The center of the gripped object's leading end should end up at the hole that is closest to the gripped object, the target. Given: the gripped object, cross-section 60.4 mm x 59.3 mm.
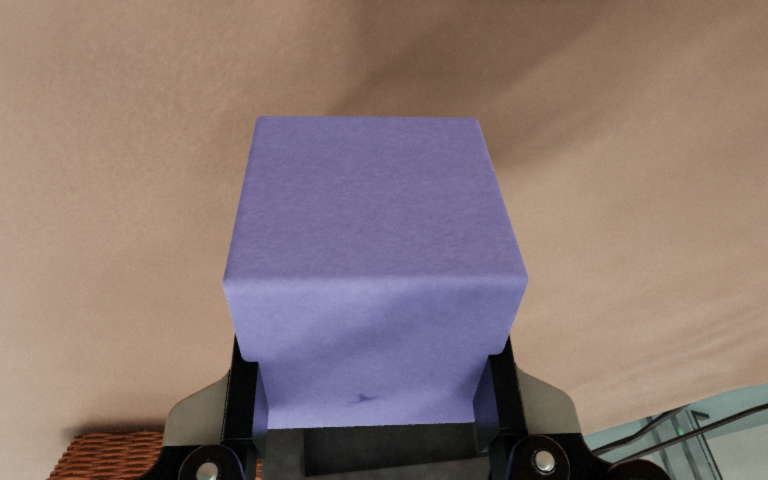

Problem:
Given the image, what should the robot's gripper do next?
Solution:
Swing the gripped object's tail end 10 degrees to the near side, pivoting on its leading end. Twist it 4 degrees counterclockwise, as seen from its tail end. Move the gripped object 7.3 mm right and 2.8 mm to the near side. Then push it straight in.
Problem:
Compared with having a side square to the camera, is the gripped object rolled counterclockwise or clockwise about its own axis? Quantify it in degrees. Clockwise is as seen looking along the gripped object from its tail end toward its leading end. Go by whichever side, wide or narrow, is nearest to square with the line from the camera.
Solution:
4 degrees counterclockwise
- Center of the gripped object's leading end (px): (367, 337)
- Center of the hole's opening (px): (386, 375)
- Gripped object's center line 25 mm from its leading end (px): (369, 286)
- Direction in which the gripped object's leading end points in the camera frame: [-0.04, 0.70, 0.71]
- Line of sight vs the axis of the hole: 20 degrees
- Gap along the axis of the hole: 24.3 mm
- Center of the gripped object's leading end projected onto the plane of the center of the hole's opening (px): (366, 365)
